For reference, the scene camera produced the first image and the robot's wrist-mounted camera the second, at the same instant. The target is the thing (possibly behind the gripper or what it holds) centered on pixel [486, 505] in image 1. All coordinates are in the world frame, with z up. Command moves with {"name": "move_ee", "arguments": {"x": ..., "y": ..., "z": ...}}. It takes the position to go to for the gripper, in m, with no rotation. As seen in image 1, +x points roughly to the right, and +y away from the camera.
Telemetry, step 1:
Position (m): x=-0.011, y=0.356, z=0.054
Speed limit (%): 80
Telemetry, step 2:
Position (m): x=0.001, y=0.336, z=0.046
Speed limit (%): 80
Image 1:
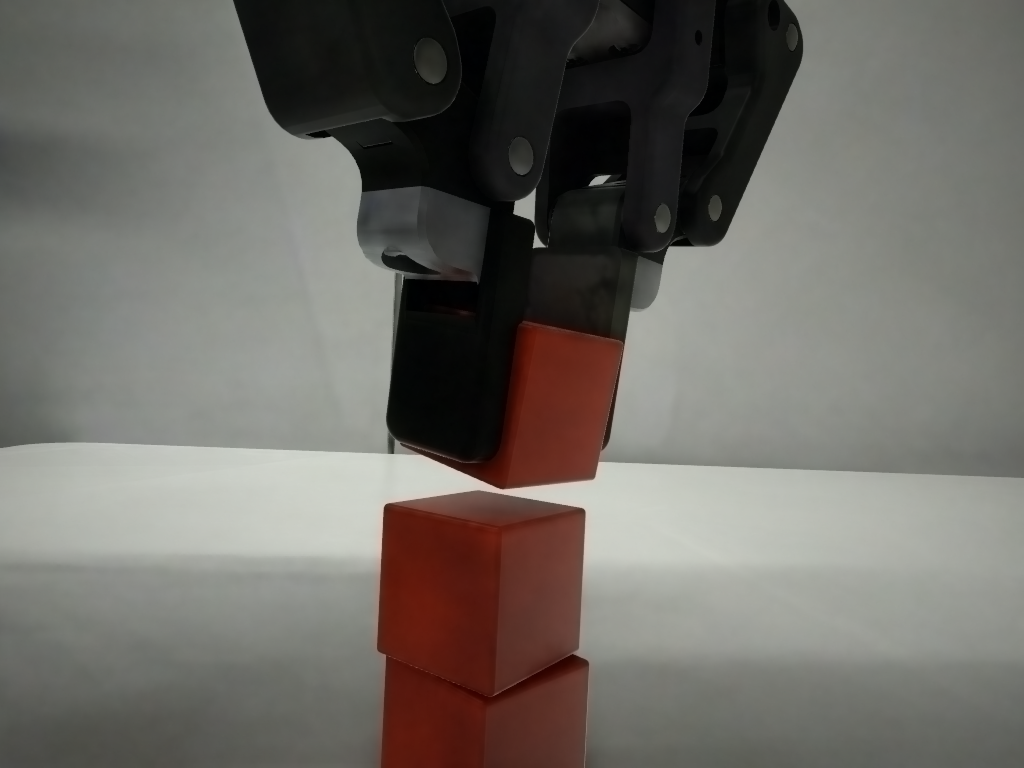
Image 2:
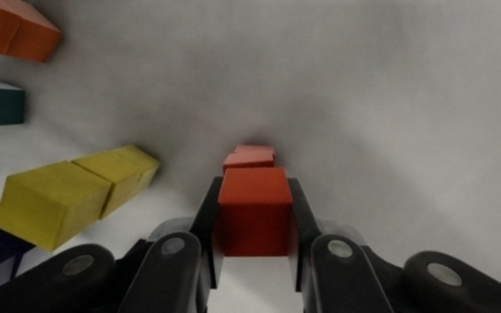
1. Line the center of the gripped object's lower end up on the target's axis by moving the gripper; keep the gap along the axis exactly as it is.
{"name": "move_ee", "arguments": {"x": -0.001, "y": 0.334, "z": 0.046}}

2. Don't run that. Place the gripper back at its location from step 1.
{"name": "move_ee", "arguments": {"x": -0.011, "y": 0.356, "z": 0.054}}

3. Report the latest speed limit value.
80%
